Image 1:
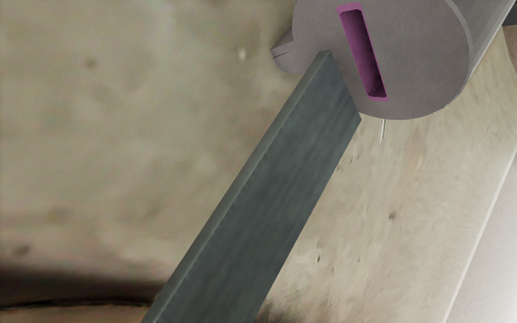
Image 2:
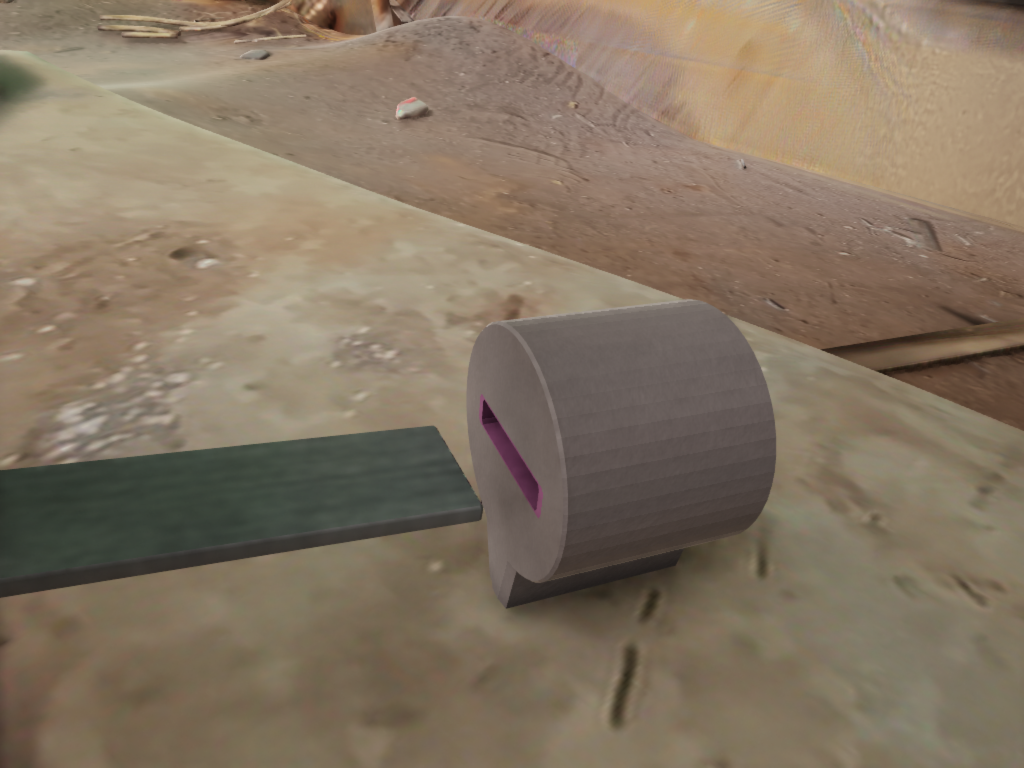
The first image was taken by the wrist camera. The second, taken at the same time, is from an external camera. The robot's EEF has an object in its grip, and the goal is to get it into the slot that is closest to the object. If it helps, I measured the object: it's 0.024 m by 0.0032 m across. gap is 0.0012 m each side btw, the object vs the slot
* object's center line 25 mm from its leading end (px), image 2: [309, 489]
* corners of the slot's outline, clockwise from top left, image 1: [338, 12], [360, 8], [387, 97], [368, 96]
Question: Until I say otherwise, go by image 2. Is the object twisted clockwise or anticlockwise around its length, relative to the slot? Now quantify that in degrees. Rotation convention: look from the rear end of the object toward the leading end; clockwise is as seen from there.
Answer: anticlockwise, 1°
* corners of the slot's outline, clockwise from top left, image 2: [483, 398], [539, 486], [536, 513], [481, 422]
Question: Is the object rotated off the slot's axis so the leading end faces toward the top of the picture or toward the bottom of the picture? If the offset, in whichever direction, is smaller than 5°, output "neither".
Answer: neither
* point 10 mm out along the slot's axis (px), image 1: [344, 86]
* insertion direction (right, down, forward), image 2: [0.93, -0.13, 0.35]
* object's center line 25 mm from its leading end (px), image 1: [295, 168]
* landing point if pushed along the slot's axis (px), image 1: [361, 62]
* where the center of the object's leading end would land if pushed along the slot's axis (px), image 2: [509, 460]
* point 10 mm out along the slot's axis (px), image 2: [453, 461]
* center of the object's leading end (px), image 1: [343, 87]
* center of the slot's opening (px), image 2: [508, 451]
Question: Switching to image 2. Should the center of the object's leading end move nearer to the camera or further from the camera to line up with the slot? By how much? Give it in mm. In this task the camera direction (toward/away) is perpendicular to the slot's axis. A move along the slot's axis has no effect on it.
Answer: 0.0 mm
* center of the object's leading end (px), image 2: [457, 470]
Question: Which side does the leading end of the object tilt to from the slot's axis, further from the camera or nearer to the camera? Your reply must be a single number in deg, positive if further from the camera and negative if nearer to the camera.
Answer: 5
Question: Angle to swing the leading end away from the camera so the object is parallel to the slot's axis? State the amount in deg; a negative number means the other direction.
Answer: -5
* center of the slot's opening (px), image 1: [365, 58]
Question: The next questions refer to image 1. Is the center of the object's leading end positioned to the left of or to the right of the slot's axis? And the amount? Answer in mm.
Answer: left, 0.1 mm
